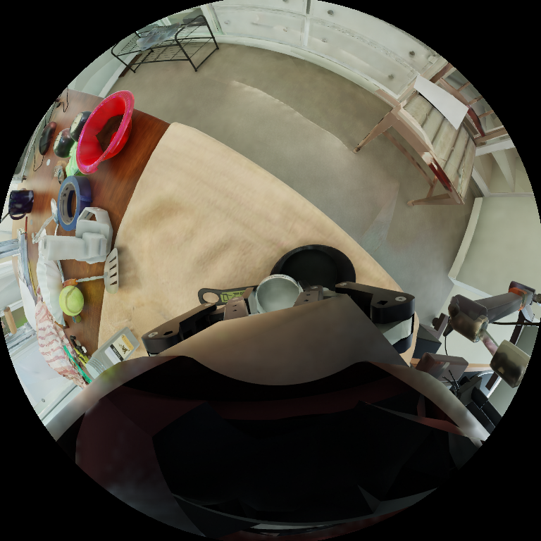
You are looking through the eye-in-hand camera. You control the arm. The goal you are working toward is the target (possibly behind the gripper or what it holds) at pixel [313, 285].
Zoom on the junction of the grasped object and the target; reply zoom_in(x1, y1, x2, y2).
zoom_in(150, 190, 370, 410)
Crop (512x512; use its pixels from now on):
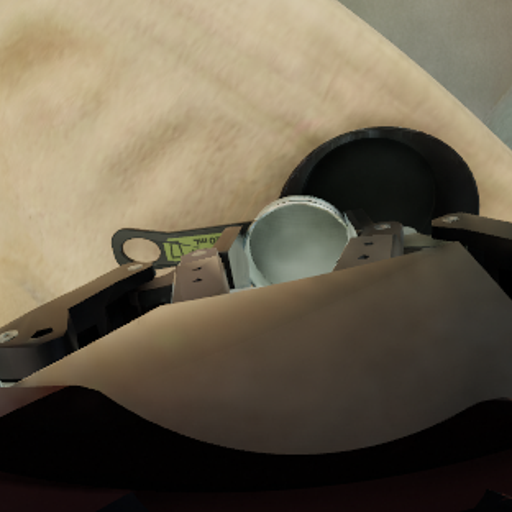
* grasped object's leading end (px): (300, 245)
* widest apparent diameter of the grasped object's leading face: 105 px
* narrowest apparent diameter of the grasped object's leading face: 96 px
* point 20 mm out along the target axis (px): (387, 238)
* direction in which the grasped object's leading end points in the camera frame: [0.06, -0.25, 0.97]
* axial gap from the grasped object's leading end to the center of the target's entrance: 14.6 mm
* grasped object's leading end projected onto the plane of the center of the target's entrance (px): (301, 233)
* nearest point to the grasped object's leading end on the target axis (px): (385, 234)
